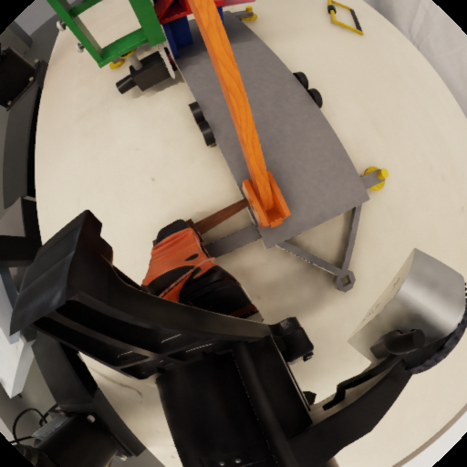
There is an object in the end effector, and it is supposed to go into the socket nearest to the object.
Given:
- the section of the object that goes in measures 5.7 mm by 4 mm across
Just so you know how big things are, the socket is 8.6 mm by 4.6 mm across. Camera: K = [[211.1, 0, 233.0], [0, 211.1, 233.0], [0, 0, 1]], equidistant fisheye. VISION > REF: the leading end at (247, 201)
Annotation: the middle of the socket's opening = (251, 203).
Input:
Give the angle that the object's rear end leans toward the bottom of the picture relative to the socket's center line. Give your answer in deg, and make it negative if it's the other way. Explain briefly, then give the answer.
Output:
Leading end at (247, 201)
30 mm back along its center line: (210, 222)
If it were straight, that would be at (208, 219)
The difference has a component of 3.5 px toward the bottom of the picture
At about 1.45 px/mm, that's 3.5 / 1.45 = 2.4 mm
Its rear end leans asin(2.4 / 30) = 5° that way, so its leading end points toward the top of the picture
=> 5
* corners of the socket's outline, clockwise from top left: (248, 197), (251, 201), (254, 210), (251, 206)
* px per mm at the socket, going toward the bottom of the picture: 1.5
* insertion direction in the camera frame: [0.91, -0.42, -0.02]
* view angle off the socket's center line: 83°
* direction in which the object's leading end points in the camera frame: [0.87, -0.49, 0.06]
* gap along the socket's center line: 1.2 mm
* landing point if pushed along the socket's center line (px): (249, 200)
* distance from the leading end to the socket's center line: 4.1 mm
